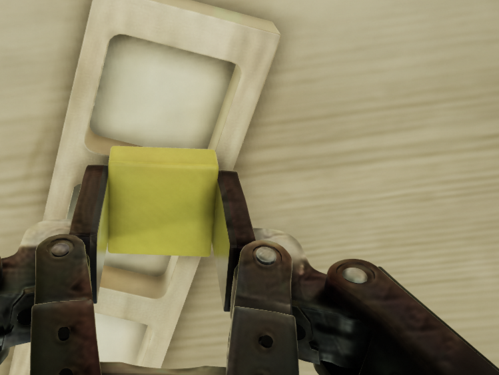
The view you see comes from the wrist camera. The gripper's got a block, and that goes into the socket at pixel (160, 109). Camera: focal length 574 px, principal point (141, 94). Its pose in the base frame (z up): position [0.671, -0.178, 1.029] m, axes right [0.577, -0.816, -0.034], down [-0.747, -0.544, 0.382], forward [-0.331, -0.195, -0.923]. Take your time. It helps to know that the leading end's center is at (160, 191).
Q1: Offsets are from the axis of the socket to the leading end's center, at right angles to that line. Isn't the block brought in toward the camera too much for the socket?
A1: No

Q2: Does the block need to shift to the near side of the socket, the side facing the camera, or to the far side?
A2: near

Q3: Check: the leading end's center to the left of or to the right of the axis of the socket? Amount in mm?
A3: Right, 0.4 mm

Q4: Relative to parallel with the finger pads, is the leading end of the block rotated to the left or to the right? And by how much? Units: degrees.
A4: 0°

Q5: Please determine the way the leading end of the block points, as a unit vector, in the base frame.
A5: [-0.01, 0.01, -1.00]

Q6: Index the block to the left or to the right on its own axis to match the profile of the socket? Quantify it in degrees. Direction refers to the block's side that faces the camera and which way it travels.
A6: Right, 13°

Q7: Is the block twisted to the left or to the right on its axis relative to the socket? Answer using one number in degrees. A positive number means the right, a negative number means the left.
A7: -13

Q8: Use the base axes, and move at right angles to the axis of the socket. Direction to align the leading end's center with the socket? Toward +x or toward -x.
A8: +x

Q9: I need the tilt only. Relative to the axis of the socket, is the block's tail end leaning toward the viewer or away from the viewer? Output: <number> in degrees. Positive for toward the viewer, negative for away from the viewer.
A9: 0

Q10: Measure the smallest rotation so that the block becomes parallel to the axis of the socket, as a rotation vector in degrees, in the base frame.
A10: [-1, -1, 0]

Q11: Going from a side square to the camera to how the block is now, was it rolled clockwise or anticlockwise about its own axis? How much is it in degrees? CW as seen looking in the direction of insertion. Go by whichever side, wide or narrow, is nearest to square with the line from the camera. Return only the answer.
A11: Clockwise, 3°

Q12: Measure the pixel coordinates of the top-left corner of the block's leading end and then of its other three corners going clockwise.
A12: (110, 144), (215, 148), (207, 236), (109, 232)

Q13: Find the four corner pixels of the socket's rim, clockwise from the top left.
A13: (110, 31), (245, 65), (205, 179), (81, 149)

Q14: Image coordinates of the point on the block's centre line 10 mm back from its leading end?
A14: (161, 210)

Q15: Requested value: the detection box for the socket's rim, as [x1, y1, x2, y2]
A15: [81, 31, 245, 179]

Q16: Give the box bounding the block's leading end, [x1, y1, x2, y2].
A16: [109, 144, 215, 236]

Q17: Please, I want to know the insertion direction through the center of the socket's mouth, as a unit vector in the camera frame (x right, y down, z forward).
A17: [0.03, -0.38, 0.92]

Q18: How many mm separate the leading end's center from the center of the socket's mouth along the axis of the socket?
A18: 3.2 mm

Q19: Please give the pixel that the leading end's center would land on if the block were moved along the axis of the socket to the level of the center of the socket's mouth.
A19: (160, 186)
